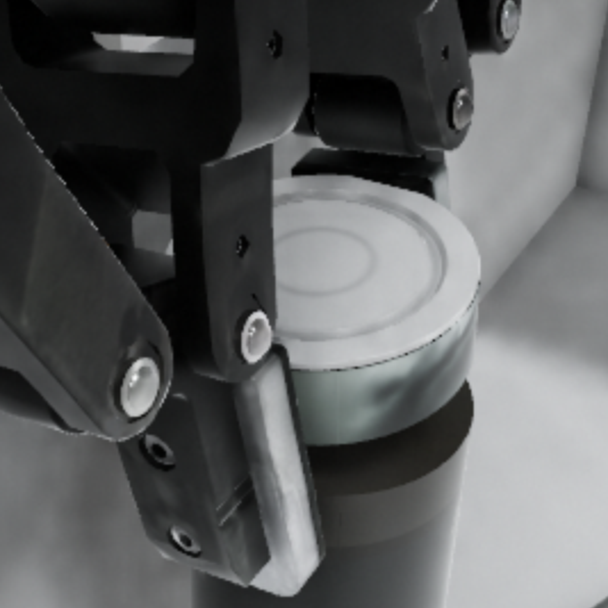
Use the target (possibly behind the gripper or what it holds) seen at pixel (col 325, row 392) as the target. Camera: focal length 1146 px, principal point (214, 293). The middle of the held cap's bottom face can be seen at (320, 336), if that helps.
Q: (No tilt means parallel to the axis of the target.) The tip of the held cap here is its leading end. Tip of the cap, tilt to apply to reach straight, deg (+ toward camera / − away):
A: 4°

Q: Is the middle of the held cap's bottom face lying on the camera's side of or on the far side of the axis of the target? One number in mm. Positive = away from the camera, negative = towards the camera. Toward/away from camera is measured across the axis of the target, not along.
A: 0.2

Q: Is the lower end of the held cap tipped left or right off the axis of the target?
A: right

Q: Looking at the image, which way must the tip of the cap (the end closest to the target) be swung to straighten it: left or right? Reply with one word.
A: left
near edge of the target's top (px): (321, 496)
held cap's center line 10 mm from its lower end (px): (318, 277)
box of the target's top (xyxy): [180, 308, 472, 495]
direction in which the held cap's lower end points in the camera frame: [0.08, 0.79, 0.61]
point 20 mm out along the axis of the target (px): (331, 271)
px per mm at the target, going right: 7.3
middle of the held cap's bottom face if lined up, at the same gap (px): (328, 338)
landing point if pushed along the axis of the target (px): (318, 391)
